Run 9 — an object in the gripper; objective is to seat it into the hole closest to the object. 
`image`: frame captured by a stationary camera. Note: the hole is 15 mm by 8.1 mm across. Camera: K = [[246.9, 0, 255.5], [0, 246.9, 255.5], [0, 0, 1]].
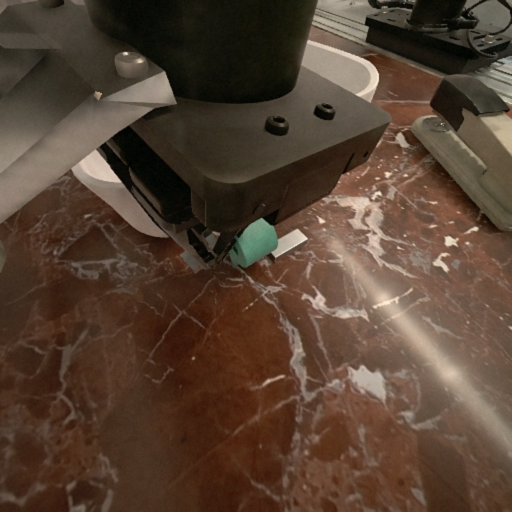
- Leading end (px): (218, 242)
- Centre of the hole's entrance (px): (231, 244)
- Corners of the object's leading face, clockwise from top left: (211, 232), (224, 247), (224, 251), (211, 237)
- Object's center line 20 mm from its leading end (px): (192, 261)
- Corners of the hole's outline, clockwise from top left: (224, 232), (237, 250), (237, 256), (225, 238)
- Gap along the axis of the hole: 6 mm
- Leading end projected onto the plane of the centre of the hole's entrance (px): (226, 237)
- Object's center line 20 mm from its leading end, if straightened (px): (189, 257)
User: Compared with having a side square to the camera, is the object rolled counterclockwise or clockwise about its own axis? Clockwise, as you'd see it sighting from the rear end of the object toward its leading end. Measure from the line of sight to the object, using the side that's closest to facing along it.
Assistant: Counterclockwise
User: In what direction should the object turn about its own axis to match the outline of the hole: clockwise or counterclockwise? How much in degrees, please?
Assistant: Counterclockwise, 2 degrees
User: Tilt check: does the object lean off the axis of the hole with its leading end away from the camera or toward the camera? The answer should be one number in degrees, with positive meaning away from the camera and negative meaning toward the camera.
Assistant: 4
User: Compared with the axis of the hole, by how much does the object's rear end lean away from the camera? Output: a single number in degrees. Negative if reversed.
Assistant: -4
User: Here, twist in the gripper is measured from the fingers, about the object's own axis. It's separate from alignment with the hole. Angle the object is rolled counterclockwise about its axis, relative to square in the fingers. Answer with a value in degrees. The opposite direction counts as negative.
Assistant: -8
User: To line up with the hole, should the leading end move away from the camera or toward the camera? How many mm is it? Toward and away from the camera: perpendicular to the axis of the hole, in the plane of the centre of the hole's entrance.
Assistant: Hard to tell from this view: probably between 7 mm toward and 6 mm away. I'd look again from closer, or from another side.
